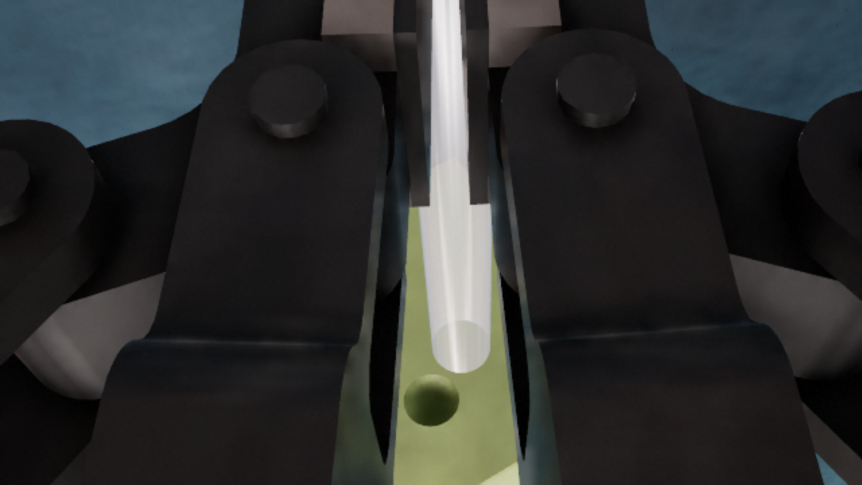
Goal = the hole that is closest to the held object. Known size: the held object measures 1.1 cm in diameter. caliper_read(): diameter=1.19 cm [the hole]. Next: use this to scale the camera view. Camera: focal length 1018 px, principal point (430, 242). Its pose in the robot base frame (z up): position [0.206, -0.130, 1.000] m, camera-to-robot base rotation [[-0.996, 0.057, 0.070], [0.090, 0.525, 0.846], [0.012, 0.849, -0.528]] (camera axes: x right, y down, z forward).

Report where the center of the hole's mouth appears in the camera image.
(431, 400)

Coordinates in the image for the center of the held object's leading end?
(461, 346)

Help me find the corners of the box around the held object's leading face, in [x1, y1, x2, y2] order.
[432, 320, 490, 372]

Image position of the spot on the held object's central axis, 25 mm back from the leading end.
(458, 282)

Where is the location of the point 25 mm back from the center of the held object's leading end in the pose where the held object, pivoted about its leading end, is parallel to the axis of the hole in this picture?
(450, 281)

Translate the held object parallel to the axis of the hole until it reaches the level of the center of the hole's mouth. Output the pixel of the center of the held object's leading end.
(470, 401)

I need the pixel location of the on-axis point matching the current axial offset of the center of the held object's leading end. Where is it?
(417, 345)

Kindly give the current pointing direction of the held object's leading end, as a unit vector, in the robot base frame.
[0.05, 1.00, -0.01]

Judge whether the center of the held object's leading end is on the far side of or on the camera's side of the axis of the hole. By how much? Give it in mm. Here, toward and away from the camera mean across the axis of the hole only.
Camera's side, 2.1 mm

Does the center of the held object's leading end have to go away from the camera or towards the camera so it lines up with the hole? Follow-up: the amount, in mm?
Away, 2.1 mm

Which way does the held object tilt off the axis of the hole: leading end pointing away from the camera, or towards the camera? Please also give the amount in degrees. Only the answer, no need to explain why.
Away, 1°

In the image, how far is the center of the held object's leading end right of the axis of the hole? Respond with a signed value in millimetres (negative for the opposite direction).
+8.1

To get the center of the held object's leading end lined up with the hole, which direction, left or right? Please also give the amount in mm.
Left, 8.1 mm

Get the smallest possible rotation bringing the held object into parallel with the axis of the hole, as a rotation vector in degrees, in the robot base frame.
[0, 0, 3]

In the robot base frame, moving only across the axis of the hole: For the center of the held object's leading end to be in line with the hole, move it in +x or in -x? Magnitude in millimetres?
+x, 8.4 mm

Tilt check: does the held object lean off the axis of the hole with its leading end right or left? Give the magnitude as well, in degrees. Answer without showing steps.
Left, 3°

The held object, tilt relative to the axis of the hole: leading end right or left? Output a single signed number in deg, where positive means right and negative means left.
-3
